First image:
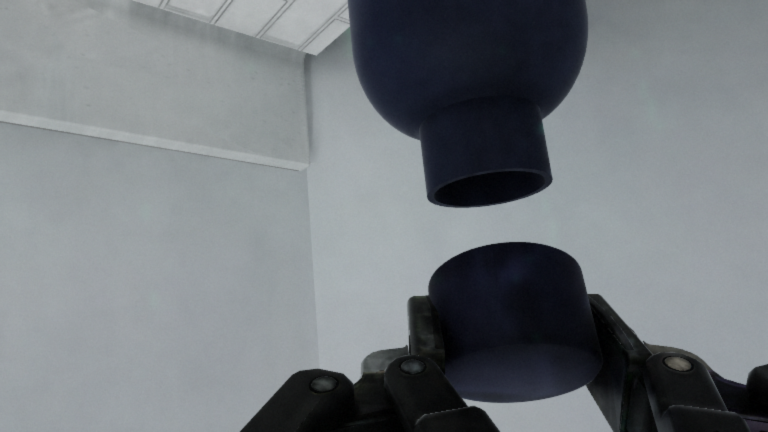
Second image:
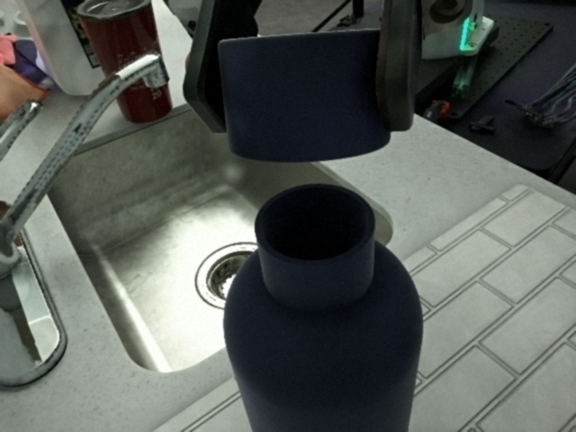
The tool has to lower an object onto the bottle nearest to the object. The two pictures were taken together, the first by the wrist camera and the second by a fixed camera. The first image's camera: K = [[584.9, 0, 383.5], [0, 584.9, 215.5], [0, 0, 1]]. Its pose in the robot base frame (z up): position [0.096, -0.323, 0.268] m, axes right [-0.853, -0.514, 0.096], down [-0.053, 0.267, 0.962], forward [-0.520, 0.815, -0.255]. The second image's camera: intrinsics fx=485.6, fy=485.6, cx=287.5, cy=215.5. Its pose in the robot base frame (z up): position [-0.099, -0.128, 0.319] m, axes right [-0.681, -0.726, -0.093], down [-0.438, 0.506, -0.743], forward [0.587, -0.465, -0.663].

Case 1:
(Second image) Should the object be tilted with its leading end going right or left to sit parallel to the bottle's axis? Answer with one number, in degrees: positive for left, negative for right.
-1
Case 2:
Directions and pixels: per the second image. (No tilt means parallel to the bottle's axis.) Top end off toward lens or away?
away
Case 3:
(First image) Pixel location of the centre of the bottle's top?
(488, 190)
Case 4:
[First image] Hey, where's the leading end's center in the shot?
(503, 282)
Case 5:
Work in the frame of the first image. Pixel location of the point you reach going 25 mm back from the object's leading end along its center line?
(515, 367)
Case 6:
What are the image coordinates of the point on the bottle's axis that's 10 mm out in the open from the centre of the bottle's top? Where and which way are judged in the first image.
(493, 222)
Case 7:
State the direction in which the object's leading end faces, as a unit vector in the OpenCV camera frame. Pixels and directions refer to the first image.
[-0.01, -0.80, 0.59]
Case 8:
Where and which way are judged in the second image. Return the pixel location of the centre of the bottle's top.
(314, 220)
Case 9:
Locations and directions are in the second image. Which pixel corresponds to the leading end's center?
(308, 144)
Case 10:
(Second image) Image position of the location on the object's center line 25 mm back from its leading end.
(303, 45)
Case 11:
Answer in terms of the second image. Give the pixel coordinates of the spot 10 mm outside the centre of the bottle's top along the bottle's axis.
(312, 195)
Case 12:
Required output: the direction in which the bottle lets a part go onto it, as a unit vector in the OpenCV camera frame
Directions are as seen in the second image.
[0.09, 0.74, 0.66]
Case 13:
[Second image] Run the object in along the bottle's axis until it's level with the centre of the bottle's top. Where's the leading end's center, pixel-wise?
(314, 220)
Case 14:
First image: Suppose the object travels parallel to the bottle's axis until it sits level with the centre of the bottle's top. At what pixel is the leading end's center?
(489, 189)
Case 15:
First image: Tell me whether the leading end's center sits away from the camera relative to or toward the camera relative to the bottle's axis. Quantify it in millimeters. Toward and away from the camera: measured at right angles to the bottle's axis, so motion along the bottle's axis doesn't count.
toward, 0.2 mm
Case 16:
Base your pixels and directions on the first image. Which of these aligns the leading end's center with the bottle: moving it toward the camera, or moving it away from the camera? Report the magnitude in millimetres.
away, 0.2 mm
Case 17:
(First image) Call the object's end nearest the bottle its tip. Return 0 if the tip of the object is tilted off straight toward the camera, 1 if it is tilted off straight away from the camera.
1
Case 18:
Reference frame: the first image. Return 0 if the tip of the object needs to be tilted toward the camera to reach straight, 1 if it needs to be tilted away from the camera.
0
